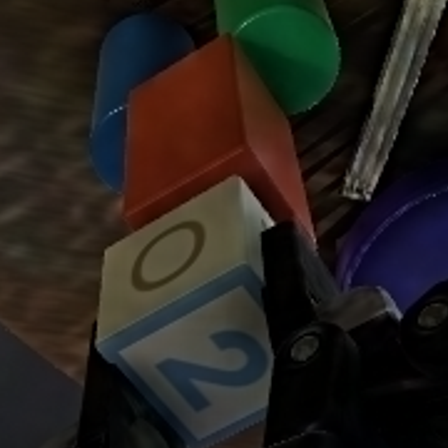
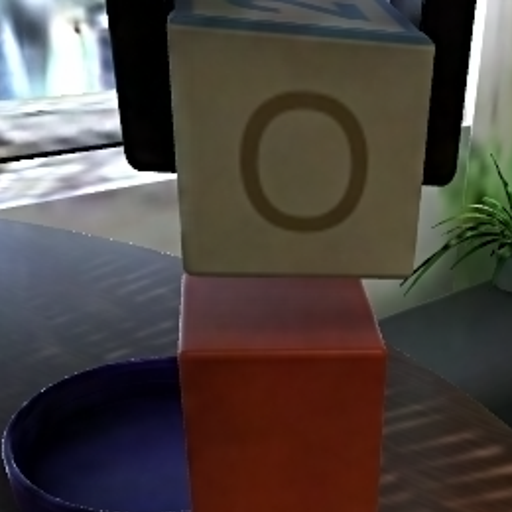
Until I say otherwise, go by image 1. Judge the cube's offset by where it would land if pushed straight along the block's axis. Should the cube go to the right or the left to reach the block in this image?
The right
